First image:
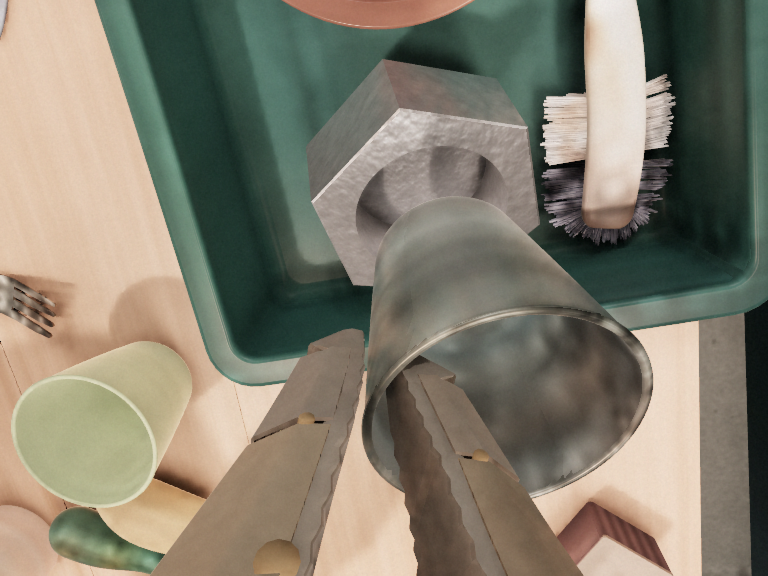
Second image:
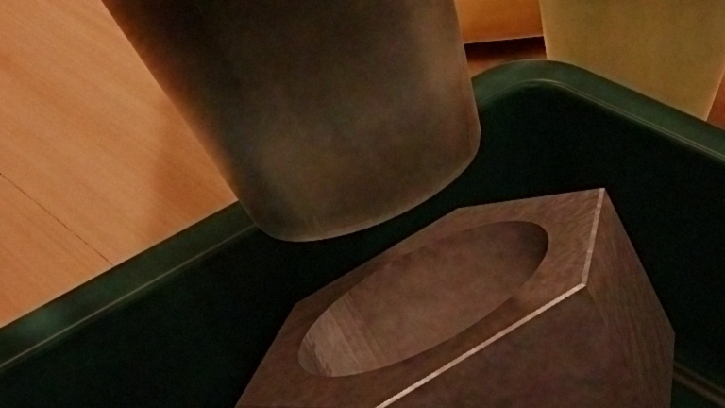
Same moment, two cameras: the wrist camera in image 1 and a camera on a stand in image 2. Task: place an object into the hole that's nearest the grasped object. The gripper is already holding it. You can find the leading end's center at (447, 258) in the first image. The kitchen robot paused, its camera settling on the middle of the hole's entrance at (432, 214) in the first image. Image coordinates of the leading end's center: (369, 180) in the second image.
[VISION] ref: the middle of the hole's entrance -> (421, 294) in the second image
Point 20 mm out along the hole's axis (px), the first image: (442, 244)
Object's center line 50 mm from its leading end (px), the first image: (479, 346)
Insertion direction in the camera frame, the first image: [-0.15, -0.70, 0.70]
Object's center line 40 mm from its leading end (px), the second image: (302, 24)
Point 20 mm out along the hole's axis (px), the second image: (382, 223)
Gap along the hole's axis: 31.3 mm
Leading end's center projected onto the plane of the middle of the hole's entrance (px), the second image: (430, 293)
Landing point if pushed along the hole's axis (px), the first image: (430, 209)
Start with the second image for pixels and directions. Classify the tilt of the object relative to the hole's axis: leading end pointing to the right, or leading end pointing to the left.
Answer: Left
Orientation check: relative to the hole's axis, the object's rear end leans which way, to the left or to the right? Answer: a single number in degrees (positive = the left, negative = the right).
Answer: -5
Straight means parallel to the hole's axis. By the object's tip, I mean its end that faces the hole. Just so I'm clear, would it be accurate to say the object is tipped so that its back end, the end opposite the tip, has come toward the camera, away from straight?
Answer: Yes
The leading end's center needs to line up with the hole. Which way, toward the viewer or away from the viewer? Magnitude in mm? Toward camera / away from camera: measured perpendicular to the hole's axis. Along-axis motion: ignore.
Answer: Away, 2.4 mm
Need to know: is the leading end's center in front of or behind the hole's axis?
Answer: In front
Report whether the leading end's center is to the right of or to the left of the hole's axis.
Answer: Right
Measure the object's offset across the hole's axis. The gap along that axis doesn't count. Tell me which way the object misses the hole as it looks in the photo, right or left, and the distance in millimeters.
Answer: Right, 2.0 millimeters
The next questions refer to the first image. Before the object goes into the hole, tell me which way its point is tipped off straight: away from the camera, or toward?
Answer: Away
